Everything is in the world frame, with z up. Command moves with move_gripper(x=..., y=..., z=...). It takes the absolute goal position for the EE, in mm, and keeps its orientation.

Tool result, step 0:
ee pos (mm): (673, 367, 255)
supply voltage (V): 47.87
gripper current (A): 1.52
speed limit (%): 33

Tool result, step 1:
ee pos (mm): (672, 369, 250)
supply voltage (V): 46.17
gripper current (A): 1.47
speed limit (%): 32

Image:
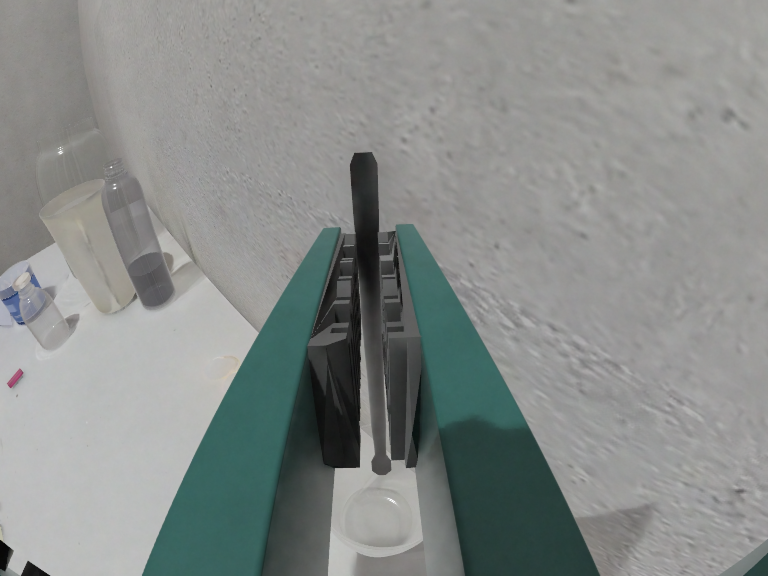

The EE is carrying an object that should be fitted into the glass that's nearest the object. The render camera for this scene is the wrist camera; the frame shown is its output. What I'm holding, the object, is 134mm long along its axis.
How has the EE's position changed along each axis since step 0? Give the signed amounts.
(-1, 2, -5)

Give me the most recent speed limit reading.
32%
